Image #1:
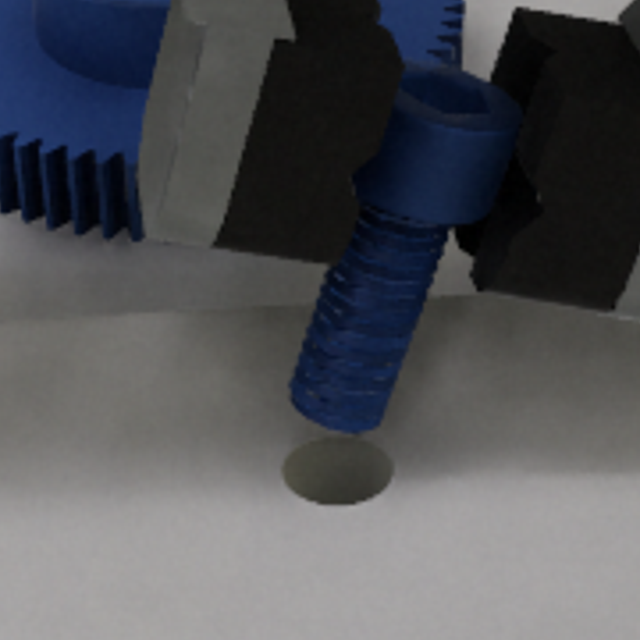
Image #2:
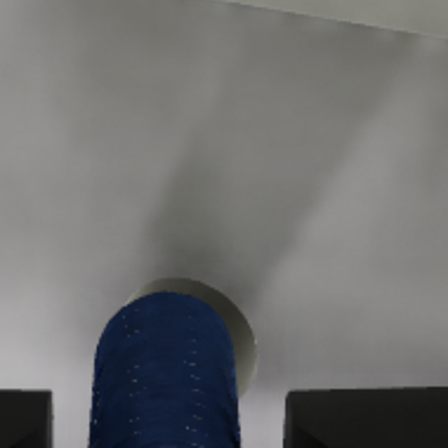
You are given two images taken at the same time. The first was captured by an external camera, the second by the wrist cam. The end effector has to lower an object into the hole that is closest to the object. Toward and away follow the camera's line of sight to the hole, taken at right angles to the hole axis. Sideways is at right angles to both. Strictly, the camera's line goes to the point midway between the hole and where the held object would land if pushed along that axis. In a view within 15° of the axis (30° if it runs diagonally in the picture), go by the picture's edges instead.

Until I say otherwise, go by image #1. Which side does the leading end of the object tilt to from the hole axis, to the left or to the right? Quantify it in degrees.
Left, 16.6°

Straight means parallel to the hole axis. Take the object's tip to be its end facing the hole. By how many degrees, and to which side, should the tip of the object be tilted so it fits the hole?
16.6° to the right

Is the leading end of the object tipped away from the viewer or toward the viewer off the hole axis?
Toward

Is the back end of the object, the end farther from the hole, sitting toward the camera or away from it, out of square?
Away from it

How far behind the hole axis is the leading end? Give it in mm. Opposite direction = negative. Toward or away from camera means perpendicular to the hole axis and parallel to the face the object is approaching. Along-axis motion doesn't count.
2.6

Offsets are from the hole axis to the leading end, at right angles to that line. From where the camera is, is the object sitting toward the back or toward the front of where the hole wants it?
back
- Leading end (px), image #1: (334, 405)
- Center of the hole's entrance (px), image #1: (337, 468)
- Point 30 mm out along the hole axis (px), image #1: (338, 155)
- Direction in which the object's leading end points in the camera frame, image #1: [-0.19, 0.79, 0.58]
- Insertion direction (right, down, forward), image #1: [0.11, 0.72, 0.68]
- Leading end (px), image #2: (164, 354)
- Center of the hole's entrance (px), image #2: (186, 346)
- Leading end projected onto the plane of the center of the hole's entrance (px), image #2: (186, 308)
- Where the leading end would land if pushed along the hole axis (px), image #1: (334, 448)

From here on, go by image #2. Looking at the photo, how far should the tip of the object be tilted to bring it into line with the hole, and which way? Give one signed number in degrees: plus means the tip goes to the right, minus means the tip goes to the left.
13.3°

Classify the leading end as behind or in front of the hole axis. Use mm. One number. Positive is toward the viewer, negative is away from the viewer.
2.4

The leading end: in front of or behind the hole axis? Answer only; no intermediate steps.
In front
